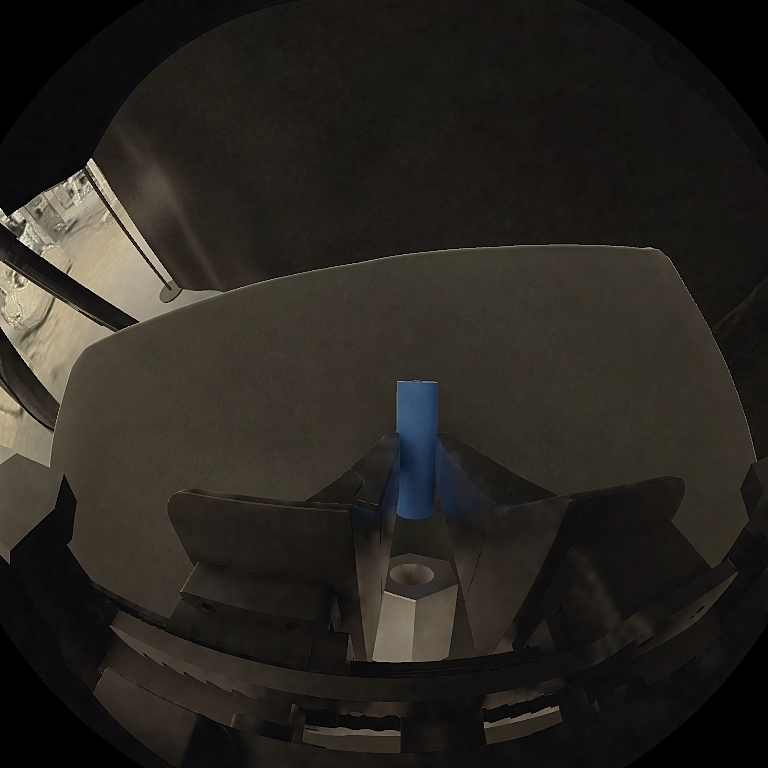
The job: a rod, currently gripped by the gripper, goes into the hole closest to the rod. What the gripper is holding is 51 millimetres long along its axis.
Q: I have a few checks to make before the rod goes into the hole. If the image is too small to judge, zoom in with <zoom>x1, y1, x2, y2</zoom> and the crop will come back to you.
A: <zoom>250, 360, 500, 610</zoom>
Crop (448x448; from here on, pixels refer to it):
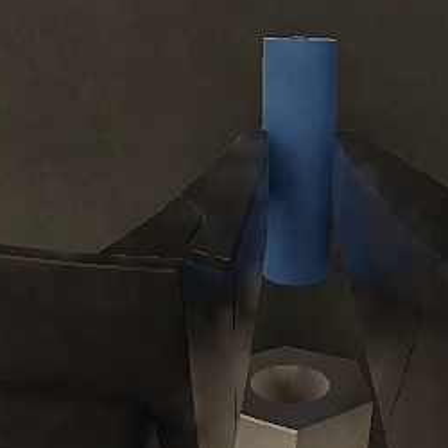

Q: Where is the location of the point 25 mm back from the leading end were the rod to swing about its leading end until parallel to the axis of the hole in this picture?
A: (298, 161)

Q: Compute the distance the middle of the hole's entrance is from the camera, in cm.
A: 12.4 cm

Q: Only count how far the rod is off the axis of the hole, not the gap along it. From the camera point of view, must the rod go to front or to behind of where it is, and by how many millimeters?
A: To front, 9 mm

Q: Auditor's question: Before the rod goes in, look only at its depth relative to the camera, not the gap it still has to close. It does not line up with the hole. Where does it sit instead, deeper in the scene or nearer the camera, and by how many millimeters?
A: Deeper in the scene, 9 mm

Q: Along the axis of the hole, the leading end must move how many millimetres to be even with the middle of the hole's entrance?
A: 22 mm

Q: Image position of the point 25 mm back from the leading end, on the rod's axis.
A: (298, 164)

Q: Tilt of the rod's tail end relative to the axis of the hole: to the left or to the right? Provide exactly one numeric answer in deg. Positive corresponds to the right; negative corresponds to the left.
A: 0

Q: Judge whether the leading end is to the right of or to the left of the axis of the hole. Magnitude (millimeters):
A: 0 mm

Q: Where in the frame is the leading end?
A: (295, 275)

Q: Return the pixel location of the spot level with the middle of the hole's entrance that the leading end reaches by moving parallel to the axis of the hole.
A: (292, 362)

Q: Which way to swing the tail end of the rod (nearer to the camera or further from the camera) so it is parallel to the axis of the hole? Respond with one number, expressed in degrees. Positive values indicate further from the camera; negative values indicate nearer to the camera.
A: +6

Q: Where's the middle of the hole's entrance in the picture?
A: (290, 383)

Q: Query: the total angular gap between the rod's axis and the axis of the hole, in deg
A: 6
